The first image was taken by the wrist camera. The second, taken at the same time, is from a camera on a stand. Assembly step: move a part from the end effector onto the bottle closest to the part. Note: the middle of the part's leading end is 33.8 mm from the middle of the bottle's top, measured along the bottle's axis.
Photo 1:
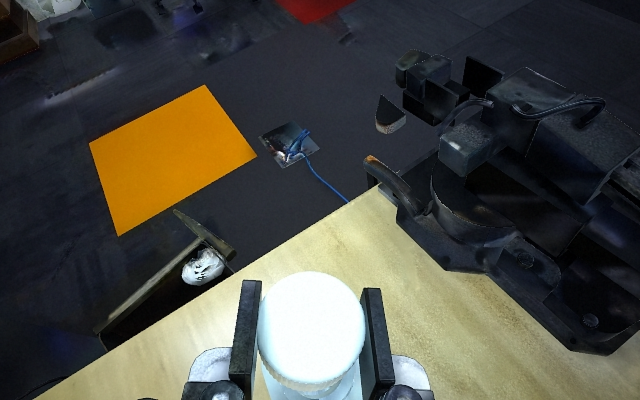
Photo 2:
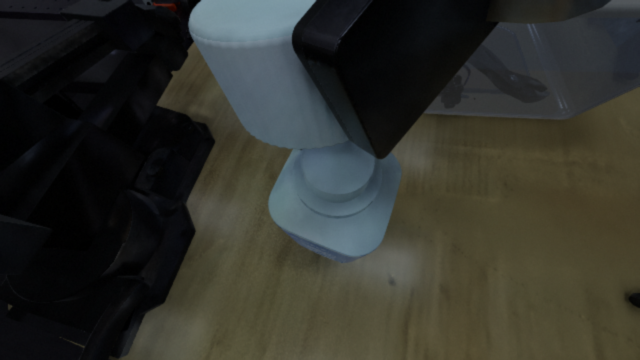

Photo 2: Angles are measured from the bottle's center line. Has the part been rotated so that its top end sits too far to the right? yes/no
no

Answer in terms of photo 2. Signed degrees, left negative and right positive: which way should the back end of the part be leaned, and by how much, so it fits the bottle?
+8°

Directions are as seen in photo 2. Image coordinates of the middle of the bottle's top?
[337, 159]

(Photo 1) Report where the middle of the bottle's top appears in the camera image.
[311, 362]

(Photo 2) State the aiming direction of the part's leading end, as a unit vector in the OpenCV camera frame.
[0.18, 0.57, 0.80]

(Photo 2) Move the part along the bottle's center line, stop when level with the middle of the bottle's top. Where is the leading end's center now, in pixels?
[323, 155]

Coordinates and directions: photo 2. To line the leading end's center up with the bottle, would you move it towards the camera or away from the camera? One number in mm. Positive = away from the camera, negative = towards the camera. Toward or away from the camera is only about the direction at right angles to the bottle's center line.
-2

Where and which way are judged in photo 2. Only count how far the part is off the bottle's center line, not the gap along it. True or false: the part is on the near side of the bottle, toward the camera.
False

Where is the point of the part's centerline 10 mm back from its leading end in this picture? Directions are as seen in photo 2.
[310, 44]

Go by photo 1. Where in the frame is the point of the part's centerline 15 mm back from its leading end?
[310, 326]

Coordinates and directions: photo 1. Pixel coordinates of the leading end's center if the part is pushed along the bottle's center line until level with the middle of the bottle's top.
[322, 355]

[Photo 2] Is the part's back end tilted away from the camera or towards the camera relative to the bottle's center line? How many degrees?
12° away

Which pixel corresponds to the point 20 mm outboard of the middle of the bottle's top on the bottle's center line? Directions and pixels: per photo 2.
[339, 127]

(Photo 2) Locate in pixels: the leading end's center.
[319, 88]

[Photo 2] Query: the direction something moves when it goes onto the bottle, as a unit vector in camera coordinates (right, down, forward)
[0.04, 0.39, 0.92]

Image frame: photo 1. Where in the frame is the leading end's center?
[308, 336]

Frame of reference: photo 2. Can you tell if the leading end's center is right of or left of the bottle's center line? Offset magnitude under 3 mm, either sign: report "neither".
left

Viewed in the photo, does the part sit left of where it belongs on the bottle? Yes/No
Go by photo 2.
Yes
